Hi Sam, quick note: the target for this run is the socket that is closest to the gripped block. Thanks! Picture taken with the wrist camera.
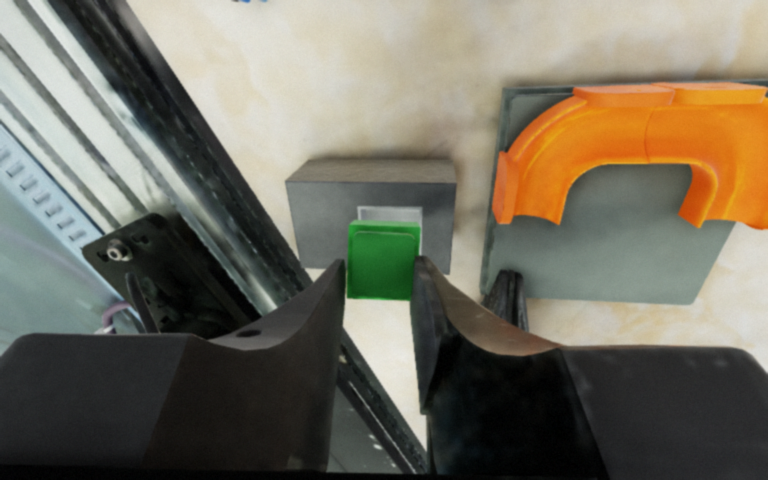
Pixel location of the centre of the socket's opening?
(390, 237)

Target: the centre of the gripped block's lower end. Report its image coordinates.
(384, 253)

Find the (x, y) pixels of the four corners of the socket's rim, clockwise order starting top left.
(360, 208), (419, 209), (418, 263), (364, 261)

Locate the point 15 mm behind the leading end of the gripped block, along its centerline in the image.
(383, 261)

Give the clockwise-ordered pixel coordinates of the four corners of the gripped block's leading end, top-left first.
(354, 218), (417, 221), (413, 288), (351, 284)

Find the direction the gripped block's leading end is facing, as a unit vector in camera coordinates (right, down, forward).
[0.01, -0.16, 0.99]

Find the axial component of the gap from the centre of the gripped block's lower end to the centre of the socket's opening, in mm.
24

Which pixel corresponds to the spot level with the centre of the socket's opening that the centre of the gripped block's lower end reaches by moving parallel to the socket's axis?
(389, 230)

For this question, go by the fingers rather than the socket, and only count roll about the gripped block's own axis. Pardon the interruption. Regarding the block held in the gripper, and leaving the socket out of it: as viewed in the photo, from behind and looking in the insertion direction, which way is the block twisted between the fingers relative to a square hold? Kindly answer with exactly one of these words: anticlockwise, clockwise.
clockwise

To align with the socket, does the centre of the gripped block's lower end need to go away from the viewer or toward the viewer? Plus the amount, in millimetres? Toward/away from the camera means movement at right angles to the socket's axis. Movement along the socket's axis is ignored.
4 mm away

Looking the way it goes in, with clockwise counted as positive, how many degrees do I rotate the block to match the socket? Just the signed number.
-3

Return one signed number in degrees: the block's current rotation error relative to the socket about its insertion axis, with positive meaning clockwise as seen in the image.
3

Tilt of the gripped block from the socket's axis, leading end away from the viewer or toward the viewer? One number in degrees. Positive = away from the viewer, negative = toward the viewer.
21

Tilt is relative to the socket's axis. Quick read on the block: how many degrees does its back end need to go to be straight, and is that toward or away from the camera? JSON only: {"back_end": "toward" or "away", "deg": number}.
{"back_end": "away", "deg": 21}

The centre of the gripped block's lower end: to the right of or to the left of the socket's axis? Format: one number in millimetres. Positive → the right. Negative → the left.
-1

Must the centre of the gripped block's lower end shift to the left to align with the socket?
no
